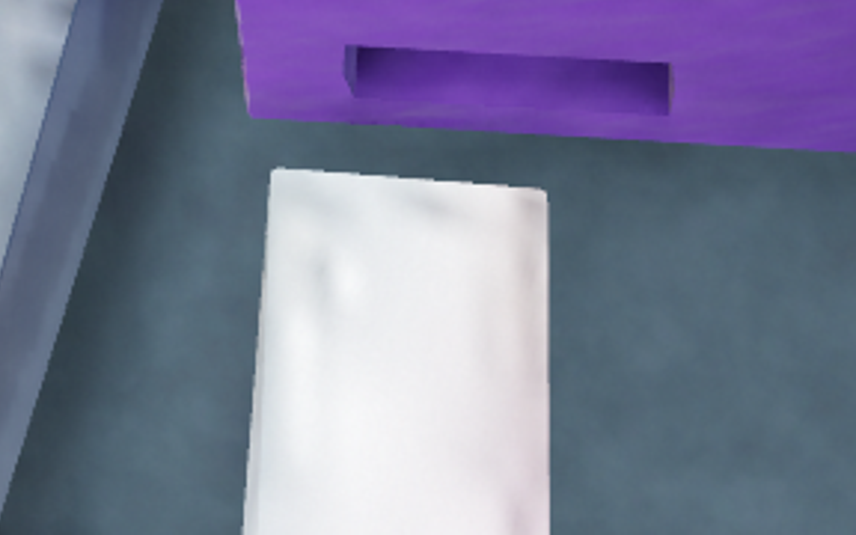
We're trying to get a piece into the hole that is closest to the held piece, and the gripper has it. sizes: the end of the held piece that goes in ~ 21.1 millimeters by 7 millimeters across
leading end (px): (407, 194)
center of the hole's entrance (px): (508, 81)
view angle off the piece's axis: 69°
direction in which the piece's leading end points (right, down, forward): [0.07, -0.87, 0.48]
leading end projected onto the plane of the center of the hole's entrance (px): (411, 106)
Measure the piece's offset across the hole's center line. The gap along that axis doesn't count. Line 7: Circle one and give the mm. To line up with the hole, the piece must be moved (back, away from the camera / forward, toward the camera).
Forward, toward the camera, 5.6 mm
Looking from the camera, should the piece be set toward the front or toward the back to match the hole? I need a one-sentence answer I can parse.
It should be set toward the front.
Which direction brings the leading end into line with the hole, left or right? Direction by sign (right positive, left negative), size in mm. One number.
6.9
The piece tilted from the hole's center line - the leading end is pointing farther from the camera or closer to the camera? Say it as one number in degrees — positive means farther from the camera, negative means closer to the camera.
1
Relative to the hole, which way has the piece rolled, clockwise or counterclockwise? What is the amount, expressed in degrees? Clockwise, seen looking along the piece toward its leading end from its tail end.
7° clockwise
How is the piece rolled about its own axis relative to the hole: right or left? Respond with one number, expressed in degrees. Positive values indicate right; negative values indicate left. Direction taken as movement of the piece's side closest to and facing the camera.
7
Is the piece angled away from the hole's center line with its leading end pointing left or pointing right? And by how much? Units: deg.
1° left
